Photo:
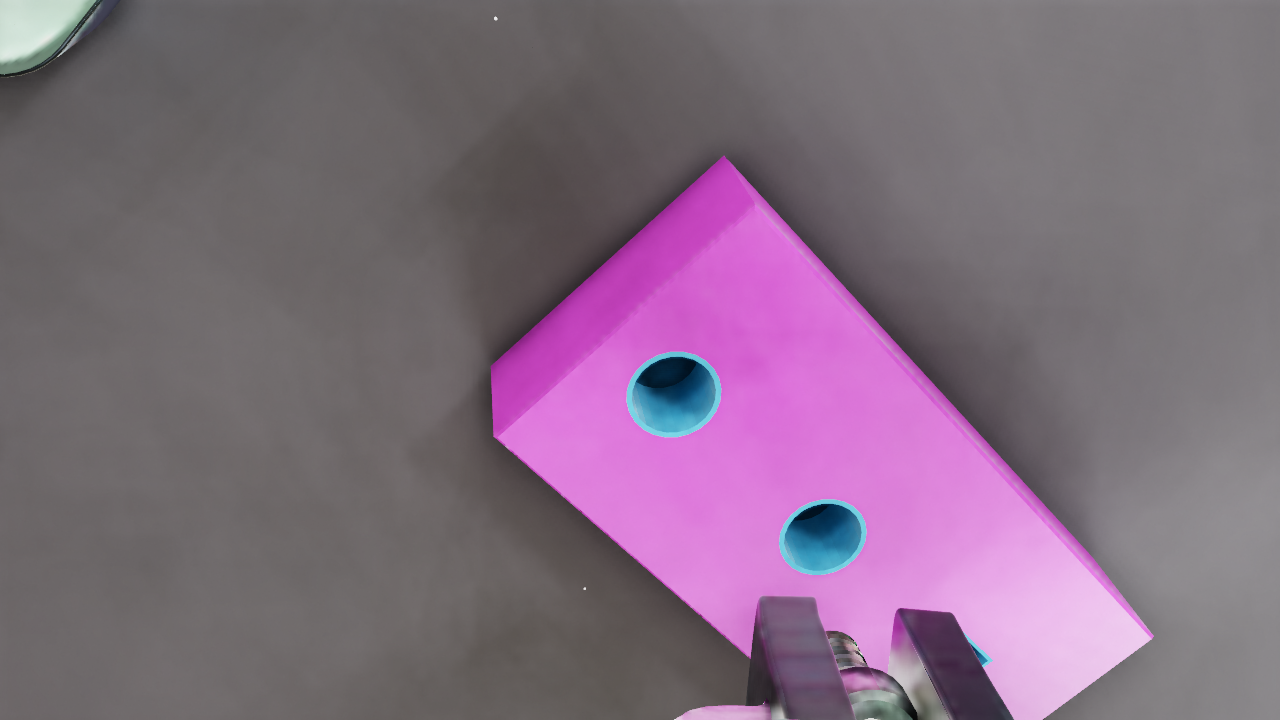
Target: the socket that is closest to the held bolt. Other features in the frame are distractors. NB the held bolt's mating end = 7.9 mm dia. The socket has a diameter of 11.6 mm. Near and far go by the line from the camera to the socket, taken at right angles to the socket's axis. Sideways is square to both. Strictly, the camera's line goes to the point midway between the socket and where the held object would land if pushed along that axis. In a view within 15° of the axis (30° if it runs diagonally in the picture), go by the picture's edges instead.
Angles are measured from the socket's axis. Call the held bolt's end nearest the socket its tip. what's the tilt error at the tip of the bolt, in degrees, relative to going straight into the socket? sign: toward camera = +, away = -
-14°
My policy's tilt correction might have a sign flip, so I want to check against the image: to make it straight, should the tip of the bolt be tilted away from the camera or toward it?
The tip should be tilted toward the camera.
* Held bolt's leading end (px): (830, 659)
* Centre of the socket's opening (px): (822, 537)
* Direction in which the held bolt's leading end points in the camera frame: [-0.05, -0.19, 0.98]
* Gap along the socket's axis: 25 mm
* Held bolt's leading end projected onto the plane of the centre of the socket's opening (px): (787, 551)
